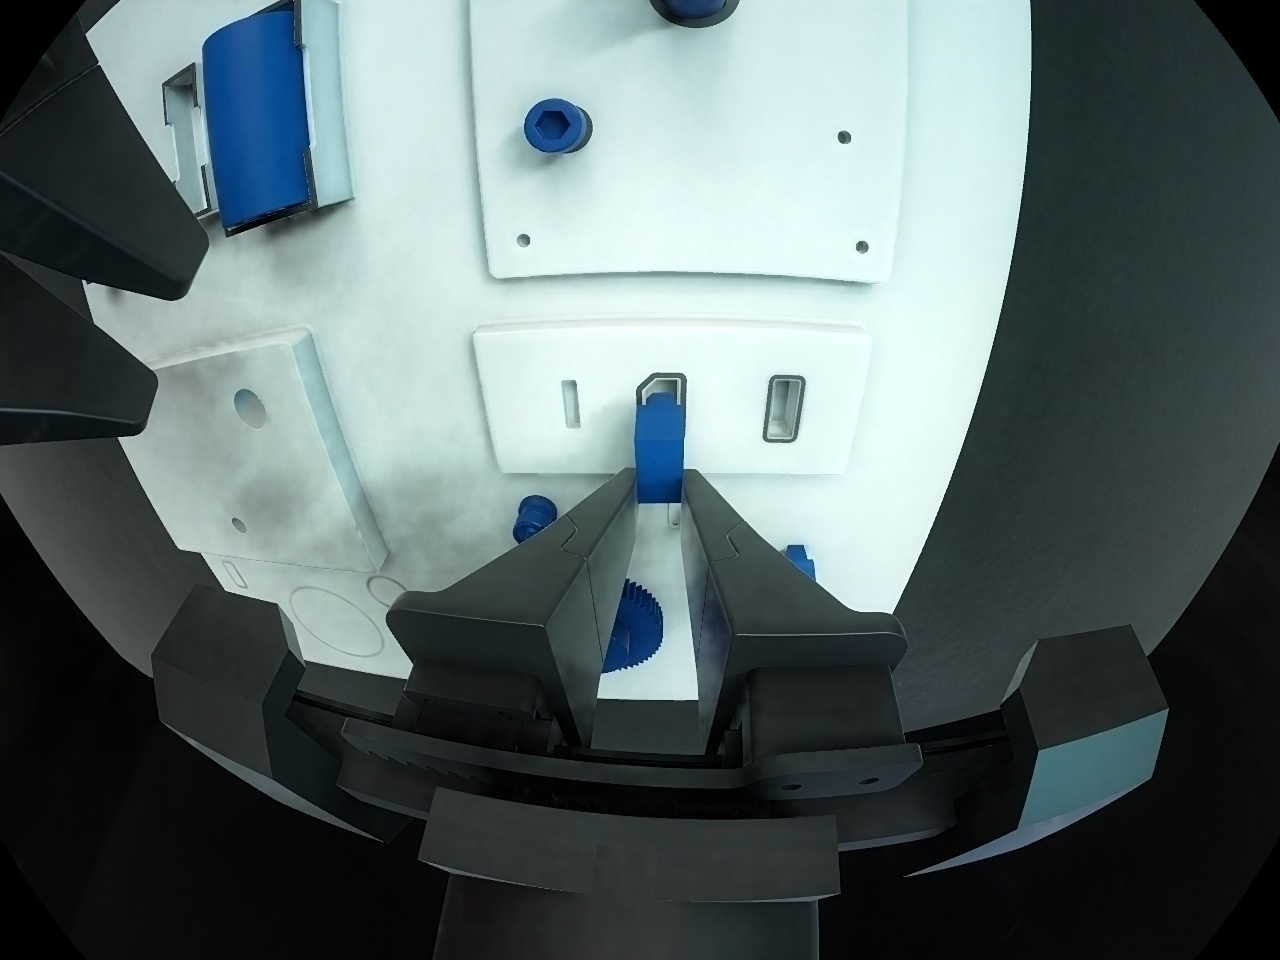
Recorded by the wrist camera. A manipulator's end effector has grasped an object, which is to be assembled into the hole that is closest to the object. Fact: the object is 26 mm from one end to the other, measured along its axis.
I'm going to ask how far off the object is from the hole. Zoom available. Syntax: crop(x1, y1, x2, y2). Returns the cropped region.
crop(580, 320, 760, 500)
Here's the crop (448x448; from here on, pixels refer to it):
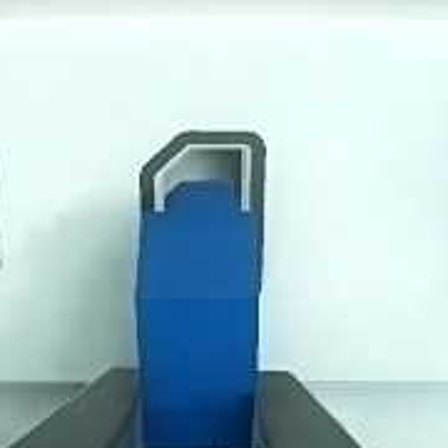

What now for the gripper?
Tilt the object's tail end 4° nearer to the camera, pivoting on its leading end. Shift the object 1.8 mm nearer to the camera. Then guide it straight in.
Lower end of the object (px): x=199, y=240
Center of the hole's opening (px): x=202, y=220
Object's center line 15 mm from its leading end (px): x=199, y=316
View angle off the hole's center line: 28°
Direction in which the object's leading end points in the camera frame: [0.03, -0.65, 0.76]
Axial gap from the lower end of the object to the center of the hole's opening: 1.8 mm
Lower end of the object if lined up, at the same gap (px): x=202, y=227
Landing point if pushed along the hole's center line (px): x=199, y=233
